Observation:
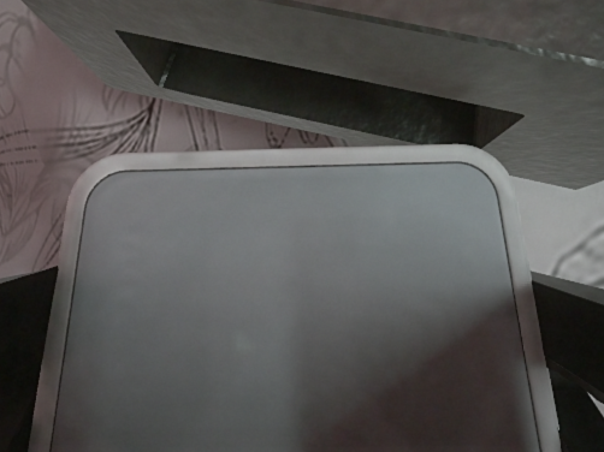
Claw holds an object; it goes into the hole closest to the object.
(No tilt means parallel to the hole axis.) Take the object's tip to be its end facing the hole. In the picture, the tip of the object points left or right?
left

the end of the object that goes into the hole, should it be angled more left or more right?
right

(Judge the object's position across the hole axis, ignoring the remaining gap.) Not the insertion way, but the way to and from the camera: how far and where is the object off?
1.6 mm too far from the camera

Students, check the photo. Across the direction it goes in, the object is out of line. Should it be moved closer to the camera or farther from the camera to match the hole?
Closer

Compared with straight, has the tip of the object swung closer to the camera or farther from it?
closer

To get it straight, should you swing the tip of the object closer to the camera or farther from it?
farther
